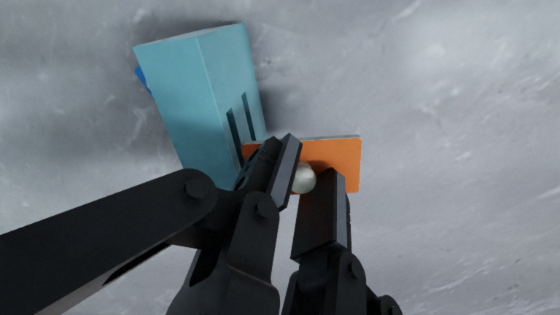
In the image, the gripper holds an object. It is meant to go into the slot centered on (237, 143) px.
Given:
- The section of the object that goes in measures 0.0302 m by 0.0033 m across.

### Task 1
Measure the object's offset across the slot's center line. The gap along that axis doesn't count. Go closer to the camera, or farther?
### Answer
Closer.
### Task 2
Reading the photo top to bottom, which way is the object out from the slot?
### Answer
Toward the bottom
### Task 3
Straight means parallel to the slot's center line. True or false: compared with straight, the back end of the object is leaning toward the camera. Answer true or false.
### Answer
false
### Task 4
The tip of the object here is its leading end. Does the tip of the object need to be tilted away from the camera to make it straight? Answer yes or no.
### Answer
yes
